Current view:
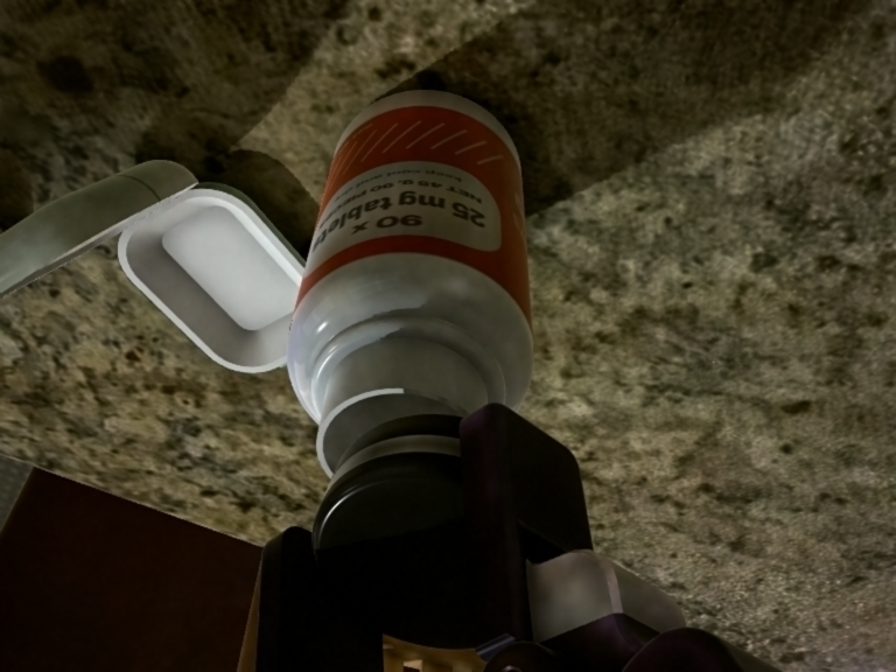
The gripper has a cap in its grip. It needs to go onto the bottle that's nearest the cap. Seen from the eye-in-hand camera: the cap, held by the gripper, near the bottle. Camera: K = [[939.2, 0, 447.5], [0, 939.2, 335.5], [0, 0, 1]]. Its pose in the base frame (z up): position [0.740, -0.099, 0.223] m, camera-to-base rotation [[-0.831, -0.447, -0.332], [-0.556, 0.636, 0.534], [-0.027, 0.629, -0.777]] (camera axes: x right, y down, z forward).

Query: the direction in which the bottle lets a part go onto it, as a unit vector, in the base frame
[0.00, 0.00, -1.00]
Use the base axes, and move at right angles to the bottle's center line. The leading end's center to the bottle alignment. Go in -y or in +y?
+y
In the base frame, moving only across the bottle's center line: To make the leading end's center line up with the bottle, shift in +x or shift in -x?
+x
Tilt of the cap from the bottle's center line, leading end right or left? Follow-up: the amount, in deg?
8° right
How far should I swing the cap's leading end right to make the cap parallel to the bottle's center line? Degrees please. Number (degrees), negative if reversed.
-8
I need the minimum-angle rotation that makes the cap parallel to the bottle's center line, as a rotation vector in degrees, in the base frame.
[-1, -10, 0]
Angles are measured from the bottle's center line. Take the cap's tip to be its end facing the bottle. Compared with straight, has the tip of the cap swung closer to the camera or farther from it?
farther
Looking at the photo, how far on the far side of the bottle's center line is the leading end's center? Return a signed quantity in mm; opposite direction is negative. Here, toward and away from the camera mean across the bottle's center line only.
-3.0
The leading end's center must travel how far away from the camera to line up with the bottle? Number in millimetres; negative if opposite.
3.0
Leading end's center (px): (447, 506)
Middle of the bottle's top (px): (402, 452)
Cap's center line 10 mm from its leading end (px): (437, 549)
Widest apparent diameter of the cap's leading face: 236 px
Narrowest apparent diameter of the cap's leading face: 173 px
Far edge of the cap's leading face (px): (439, 587)
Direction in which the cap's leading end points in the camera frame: [0.17, -0.53, 0.83]
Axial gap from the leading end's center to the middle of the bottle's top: 14.9 mm
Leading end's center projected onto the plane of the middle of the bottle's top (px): (449, 443)
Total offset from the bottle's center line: 9.0 mm
